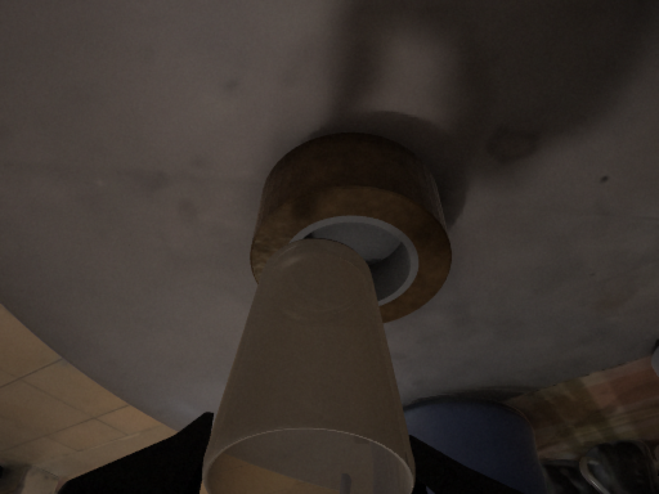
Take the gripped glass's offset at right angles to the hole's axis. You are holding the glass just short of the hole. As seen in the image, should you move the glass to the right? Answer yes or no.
Yes
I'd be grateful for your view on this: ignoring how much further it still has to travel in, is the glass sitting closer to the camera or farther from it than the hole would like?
farther
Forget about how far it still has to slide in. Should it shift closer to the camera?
Yes
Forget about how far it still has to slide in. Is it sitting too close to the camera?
No
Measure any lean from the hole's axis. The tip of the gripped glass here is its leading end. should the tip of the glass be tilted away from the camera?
no
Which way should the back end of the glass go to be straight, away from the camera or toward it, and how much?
Away from the camera, 7 degrees.
